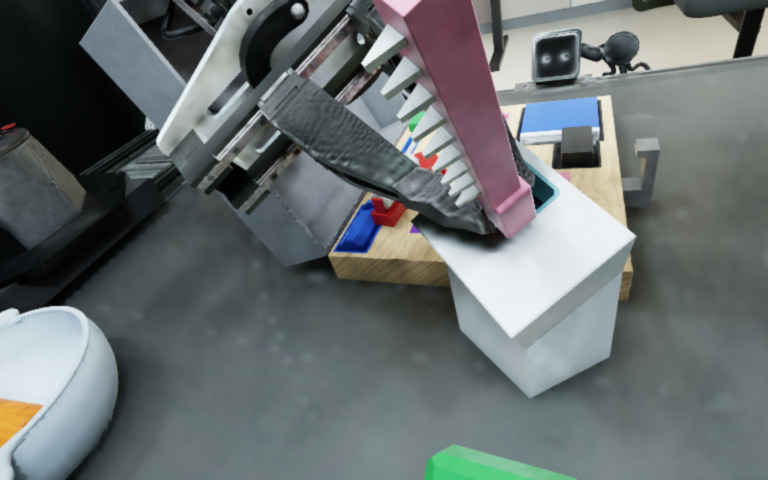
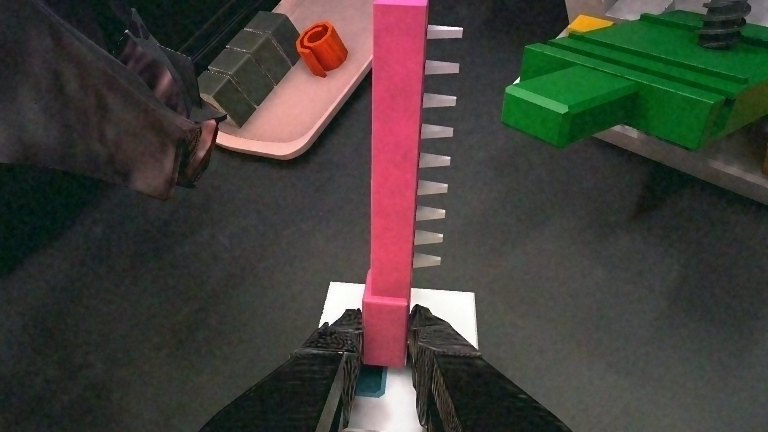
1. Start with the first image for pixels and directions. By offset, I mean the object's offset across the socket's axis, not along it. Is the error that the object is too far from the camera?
No
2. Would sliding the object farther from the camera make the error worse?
No
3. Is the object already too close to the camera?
Yes
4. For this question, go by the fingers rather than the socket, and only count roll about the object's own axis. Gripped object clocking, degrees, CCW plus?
-5°
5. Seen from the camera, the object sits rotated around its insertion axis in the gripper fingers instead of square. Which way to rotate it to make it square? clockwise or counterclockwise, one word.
counterclockwise
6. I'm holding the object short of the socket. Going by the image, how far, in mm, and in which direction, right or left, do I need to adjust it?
6 mm, right
